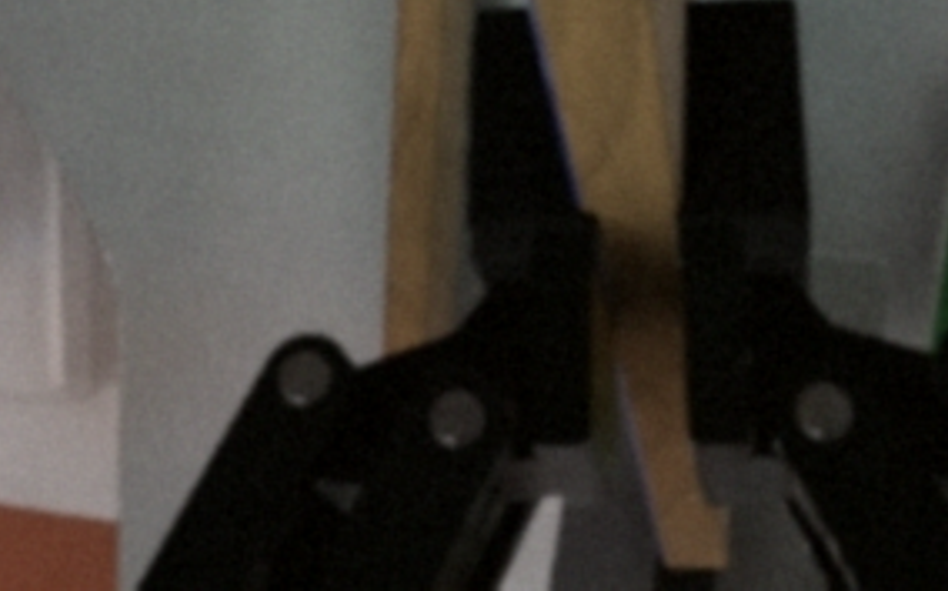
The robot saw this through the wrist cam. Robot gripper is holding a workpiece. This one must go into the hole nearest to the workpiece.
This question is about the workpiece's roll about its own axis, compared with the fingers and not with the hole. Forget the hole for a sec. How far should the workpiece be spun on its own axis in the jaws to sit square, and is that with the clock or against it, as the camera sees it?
2.8 degrees against the clock

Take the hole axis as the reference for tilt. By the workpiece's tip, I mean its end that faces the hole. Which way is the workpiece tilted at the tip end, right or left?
Right

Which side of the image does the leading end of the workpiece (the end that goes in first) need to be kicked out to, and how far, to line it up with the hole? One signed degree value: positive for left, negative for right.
5.2°

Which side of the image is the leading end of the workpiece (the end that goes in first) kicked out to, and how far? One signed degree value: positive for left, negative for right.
-5.2°

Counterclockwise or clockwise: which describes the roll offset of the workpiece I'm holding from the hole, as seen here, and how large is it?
Counterclockwise, 4.8°.

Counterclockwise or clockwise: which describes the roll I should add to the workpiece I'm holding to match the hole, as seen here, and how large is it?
Clockwise, 4.8°.

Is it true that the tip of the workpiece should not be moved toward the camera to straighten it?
No

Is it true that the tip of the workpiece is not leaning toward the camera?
Yes

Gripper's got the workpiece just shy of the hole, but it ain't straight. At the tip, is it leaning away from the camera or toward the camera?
Away
